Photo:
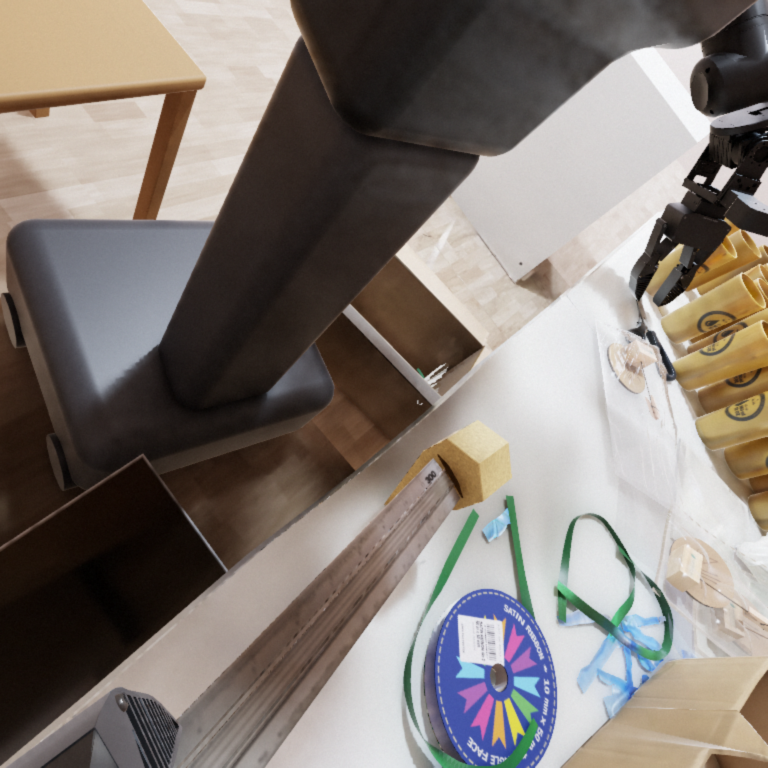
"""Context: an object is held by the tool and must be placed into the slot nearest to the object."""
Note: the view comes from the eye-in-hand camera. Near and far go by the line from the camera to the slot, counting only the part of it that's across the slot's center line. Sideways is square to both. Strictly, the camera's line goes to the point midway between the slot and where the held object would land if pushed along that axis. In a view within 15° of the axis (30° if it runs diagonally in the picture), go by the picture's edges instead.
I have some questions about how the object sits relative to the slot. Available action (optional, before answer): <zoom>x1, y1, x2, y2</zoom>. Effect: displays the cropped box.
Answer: <zoom>320, 370, 540, 590</zoom>
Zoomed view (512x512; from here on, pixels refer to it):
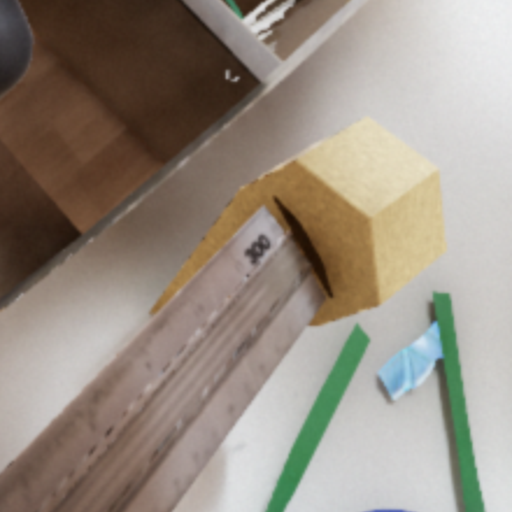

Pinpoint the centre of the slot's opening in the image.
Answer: (306, 245)

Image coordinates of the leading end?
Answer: (297, 250)

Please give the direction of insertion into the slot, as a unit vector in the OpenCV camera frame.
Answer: [0.68, -0.29, 0.67]

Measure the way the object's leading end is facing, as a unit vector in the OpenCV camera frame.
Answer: [0.46, -0.25, 0.85]

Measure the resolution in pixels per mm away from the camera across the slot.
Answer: 2.4

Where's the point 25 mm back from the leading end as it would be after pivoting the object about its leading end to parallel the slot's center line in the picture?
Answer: (242, 289)

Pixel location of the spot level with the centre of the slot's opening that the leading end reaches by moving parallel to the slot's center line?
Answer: (307, 244)

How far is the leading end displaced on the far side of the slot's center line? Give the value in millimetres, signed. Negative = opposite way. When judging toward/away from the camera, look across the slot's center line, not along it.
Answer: 0

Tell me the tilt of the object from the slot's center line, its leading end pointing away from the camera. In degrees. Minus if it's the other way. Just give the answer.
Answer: +14.6

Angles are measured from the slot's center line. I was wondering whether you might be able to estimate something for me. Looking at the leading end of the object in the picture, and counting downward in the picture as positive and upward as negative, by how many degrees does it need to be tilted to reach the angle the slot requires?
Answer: +7.8°

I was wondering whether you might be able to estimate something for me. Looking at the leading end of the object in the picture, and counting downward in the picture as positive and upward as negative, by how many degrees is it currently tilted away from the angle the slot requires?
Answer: -7.8°
